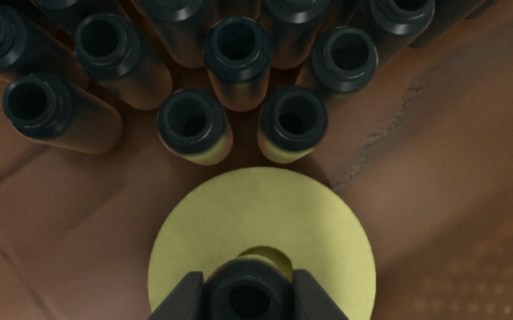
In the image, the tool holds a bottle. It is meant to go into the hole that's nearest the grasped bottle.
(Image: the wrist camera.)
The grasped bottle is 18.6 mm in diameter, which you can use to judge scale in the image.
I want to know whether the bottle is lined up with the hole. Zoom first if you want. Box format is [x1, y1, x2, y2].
[180, 170, 330, 320]
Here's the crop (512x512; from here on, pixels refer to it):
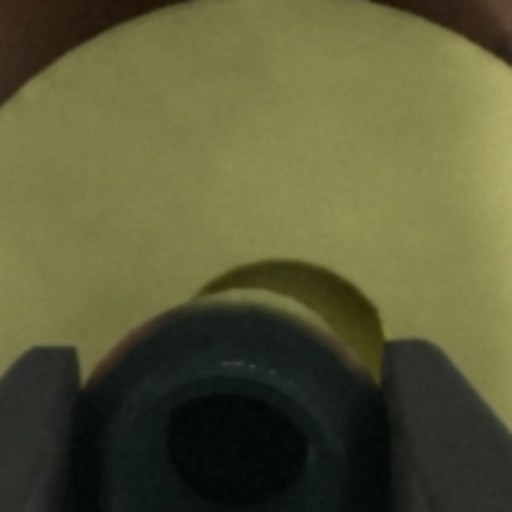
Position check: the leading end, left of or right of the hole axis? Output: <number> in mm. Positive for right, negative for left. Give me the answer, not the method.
-3.0
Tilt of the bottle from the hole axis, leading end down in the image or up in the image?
down
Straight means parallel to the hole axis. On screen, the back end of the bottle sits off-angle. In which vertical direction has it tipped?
Up
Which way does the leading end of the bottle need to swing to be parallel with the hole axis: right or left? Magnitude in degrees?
left, 1°
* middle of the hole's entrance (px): [279, 379]
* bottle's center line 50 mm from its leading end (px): [231, 464]
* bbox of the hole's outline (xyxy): [159, 259, 399, 500]
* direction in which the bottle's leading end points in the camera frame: [0.01, 0.16, 0.99]
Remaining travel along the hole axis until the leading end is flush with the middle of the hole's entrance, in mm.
Can't tell exactly from nearly end-on: about 6 to 24 mm. A side view would settle it.
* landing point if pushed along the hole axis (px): [245, 380]
